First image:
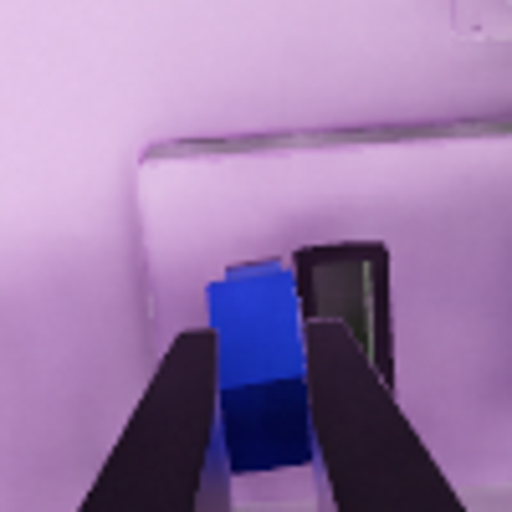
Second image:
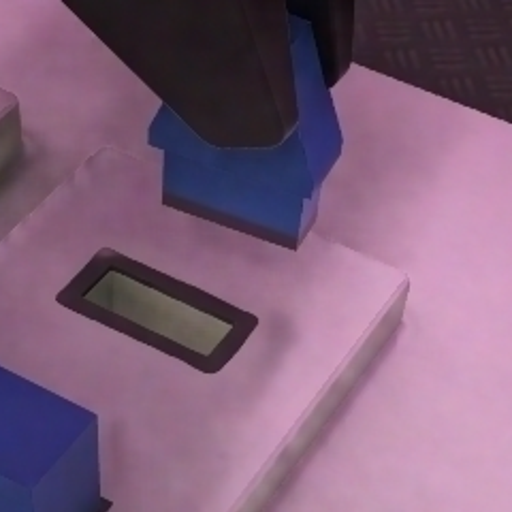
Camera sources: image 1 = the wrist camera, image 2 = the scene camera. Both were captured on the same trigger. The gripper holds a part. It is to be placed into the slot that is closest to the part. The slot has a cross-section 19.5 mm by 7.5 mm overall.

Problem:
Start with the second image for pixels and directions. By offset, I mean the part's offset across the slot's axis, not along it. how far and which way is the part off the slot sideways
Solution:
9 mm right
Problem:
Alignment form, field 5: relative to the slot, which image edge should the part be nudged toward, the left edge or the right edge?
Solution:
Left edge
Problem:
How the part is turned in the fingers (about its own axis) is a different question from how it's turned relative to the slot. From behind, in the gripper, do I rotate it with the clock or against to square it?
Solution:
with
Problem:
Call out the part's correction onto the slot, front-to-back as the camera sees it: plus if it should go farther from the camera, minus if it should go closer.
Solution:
-6 mm
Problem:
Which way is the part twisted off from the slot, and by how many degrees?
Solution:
Counterclockwise, 5.9°
